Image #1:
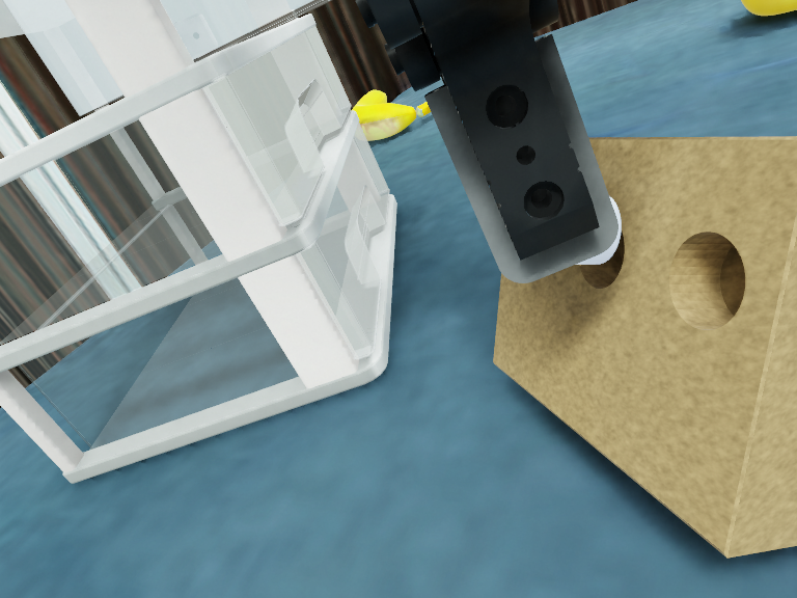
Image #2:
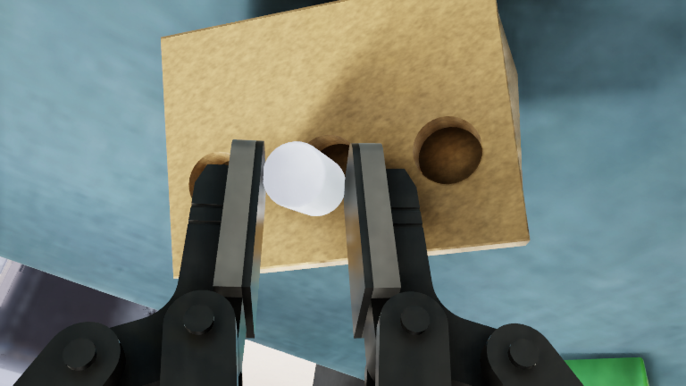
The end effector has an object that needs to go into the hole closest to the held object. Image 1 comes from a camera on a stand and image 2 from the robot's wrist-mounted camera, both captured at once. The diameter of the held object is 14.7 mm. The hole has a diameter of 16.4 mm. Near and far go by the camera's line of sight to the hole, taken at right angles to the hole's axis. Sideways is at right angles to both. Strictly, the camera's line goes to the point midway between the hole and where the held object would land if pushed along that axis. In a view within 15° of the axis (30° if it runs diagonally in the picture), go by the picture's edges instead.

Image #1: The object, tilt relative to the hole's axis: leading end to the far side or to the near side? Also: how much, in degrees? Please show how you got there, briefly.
If it were straight, the object would be seen about 55° from end-on
It's seen about 56° from end-on
Its tail end leans 56 - 55 = 1° to the far side, so its leading end points to the near side
=> near side, 1°
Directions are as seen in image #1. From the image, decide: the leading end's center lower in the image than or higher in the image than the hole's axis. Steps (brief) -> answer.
Leading end at x=600, y=228, hole at x=599, y=250
Gap along the axis ≈ 2.1 mm
Pushed straight in, it lands at x=609, y=229
Its miss has a component of 21.3 px toward the top of the picture
Scale that way ≈ 4.76 px/mm
Offset = 21.3 / 4.76 = 4.5 mm
=> higher
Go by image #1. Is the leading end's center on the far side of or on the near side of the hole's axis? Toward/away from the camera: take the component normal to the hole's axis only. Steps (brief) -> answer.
Image #1: leading end at x=600, y=228, hole at x=599, y=250
Image #2: leading end at x=317, y=186, hole at x=327, y=167
Let g be the gap along the axis, d the offset away from image #1's camera, and s the offset downward in image #1
s ≈ -4.5 mm
In image #1 it looks -0.1 mm out along the axis: 0.82 g + 0.57 d + 0.01 s = -0.1
In image #2 it looks -0.4 mm out along the axis: 0.31 g - 0.65 d + 0.69 s = -0.4
Solving: g = 2.1 mm, d = -3.1 mm
=> near side
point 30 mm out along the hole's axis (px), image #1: x=470, y=250
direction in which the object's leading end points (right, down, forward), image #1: [0.96, -0.03, 0.27]
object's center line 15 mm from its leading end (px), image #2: x=299, y=177
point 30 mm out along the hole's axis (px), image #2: x=287, y=142
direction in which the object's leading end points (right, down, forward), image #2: [0.24, 0.13, 0.96]
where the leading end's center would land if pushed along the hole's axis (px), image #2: x=320, y=187
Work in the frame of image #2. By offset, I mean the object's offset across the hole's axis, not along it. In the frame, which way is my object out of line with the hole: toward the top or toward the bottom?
bottom
